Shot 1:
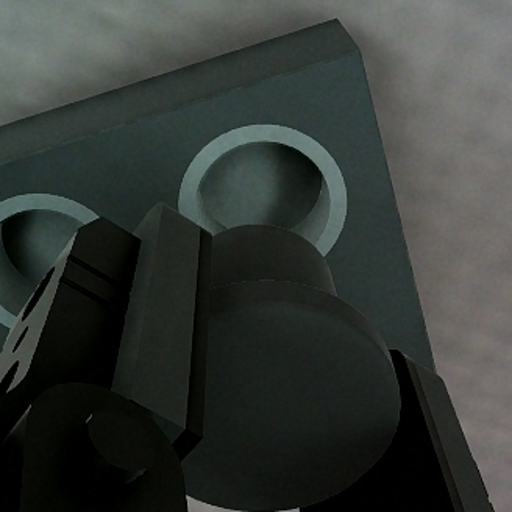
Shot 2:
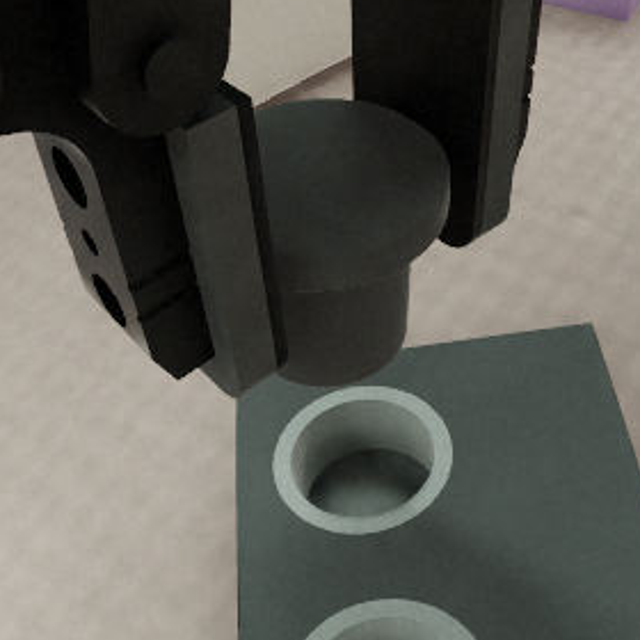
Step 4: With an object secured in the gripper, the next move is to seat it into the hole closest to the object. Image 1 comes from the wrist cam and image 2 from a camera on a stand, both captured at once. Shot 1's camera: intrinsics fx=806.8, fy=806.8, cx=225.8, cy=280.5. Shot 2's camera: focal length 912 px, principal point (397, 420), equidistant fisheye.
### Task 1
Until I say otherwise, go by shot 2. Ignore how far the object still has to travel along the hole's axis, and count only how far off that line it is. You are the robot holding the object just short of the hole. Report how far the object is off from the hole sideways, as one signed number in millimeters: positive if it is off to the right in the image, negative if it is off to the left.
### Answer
-1.0 mm
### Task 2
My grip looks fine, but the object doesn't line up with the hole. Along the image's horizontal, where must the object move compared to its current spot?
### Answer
To the right of it.
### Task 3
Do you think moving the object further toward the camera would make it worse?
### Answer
Yes
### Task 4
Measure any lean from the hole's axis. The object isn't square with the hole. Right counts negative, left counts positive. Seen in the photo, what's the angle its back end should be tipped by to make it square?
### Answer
5°
